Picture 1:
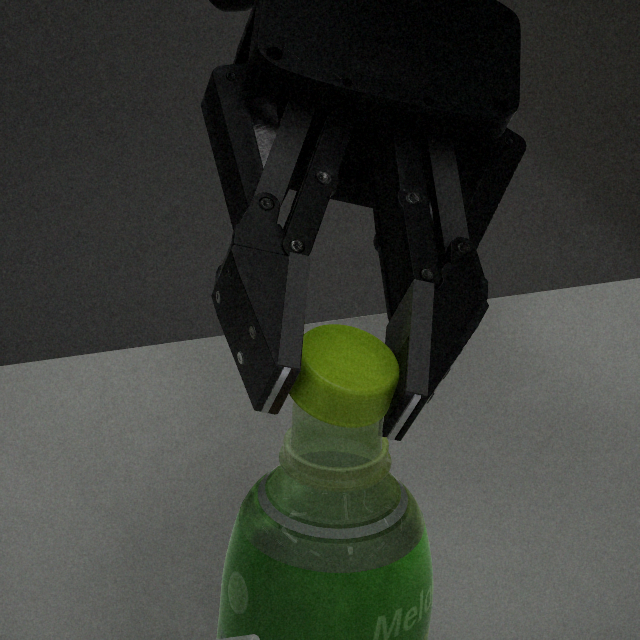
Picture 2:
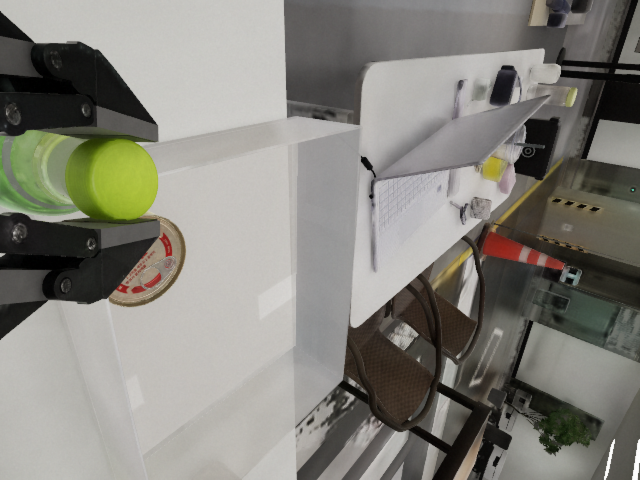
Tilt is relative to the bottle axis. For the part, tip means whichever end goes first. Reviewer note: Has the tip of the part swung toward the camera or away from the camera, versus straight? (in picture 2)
The tip has swung 6° toward the camera.
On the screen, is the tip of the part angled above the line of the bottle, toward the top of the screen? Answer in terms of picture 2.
No
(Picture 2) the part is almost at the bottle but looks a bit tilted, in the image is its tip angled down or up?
its tip is angled down.
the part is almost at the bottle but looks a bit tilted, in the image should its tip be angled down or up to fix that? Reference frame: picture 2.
its tip should be angled up.
